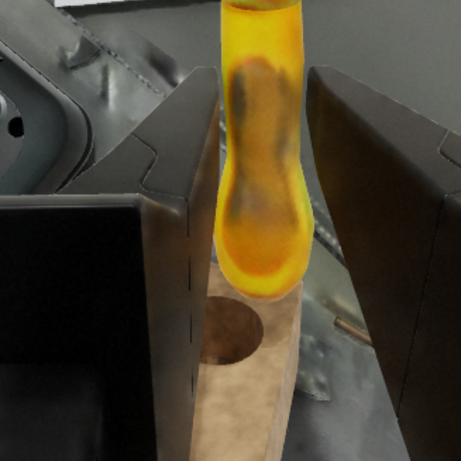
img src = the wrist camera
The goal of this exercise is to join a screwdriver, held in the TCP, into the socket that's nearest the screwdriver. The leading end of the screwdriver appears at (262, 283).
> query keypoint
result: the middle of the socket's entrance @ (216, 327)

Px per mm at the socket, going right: 4.1
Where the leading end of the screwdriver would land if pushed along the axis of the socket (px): (259, 355)
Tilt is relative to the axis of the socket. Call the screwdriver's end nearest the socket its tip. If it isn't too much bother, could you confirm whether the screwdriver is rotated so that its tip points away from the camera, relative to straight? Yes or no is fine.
Yes
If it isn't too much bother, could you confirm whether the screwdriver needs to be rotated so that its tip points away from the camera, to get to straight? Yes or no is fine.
No
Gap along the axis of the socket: 19.8 mm
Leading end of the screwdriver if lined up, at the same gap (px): (217, 258)
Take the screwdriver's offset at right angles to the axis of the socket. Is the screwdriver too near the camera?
Yes
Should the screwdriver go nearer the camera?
No
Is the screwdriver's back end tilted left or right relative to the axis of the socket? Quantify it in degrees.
Left, 1°
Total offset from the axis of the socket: 13.0 mm
